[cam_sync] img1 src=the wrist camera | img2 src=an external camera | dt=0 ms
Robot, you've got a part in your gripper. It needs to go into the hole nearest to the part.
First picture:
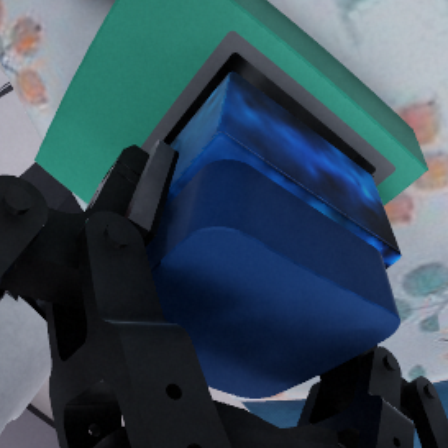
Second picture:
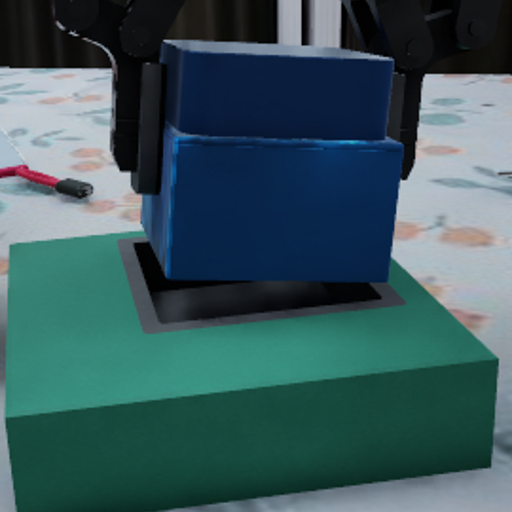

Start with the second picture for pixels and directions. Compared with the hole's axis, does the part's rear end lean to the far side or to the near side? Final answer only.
far side

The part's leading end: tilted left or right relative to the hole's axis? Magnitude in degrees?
left, 6 deg

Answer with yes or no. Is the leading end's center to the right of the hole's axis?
yes

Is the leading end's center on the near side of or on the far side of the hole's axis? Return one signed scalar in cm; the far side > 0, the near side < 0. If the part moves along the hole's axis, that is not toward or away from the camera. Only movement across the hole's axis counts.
-0.14

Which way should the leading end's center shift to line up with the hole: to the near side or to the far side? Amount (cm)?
far side, 0.14 cm
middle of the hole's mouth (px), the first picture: (251, 171)
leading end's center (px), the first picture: (248, 188)
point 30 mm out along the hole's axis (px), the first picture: (233, 226)
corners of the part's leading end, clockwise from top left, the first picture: (231, 69), (373, 177), (260, 271), (130, 195)
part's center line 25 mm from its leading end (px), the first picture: (246, 238)
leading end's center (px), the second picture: (253, 249)
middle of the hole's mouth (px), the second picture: (246, 268)
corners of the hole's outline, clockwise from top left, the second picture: (132, 243), (314, 224), (383, 299), (159, 324)
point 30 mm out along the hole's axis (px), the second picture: (243, 175)
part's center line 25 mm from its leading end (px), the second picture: (259, 169)
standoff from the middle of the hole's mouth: 0.68 cm
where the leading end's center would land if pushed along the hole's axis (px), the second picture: (253, 270)
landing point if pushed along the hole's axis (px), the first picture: (252, 177)
